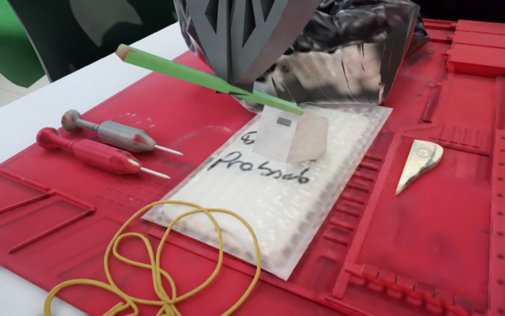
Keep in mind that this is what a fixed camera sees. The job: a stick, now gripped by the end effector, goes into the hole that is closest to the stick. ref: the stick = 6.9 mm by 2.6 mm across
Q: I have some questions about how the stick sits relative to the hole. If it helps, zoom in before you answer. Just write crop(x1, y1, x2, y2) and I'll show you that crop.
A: crop(250, 80, 350, 180)
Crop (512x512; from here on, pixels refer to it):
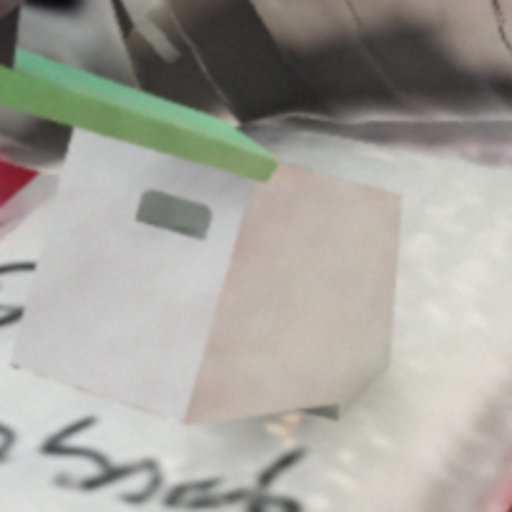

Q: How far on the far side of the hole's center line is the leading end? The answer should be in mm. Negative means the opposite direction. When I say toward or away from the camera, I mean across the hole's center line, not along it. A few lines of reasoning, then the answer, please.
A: Leading end at [249, 153], hole at [174, 214]
Gap along the axis ≈ 1.1 mm
Pushed straight in, it lands at [252, 154]
Its miss has a component of 64.7 px toward the camera
Scale that way ≈ 9.73 px/mm
Offset = 64.7 / 9.73 = 6.6 mm
Answer: -6.6

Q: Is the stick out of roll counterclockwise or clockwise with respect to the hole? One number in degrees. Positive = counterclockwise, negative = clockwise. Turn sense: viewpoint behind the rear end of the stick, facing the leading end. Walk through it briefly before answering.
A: Across its leading end, its midline runs from [241, 164] to [257, 142]
Matched to the hole, that would run from [245, 166] to [253, 140]
So it's rolled about 21° clockwise
Answer: -21

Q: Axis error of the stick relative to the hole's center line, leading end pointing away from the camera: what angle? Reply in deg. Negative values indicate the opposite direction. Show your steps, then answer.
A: Leading end at [249, 153]
50 mm back along its center line: [56, 91]
If it were straight, that would be at [46, 100]
The difference has a component of 8.4 px toward the camera
At about 12.51 px/mm, that's 8.4 / 12.51 = 0.7 mm
Its rear end leans asin(0.7 / 50) = 1° that way, so its leading end points away from the camera
Answer: 1

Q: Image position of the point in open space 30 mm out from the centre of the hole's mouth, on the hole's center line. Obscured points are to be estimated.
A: [56, 196]

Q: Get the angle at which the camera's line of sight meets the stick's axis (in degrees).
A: 17°

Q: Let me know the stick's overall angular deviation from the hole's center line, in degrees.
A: 1°
